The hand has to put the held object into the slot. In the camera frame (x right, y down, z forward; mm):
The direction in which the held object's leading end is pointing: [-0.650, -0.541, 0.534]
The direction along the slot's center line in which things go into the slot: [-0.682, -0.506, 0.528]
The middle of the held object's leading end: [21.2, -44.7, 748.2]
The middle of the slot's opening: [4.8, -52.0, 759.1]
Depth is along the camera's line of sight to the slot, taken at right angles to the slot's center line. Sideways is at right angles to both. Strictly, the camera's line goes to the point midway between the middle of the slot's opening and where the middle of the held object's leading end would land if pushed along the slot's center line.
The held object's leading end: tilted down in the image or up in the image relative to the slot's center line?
up
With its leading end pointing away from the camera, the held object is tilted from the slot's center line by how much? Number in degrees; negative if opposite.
1
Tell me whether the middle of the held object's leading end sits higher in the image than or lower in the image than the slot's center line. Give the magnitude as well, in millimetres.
3.9 mm higher
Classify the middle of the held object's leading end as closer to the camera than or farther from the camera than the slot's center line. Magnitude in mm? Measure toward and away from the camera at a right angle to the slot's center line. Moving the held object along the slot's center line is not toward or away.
0.3 mm farther
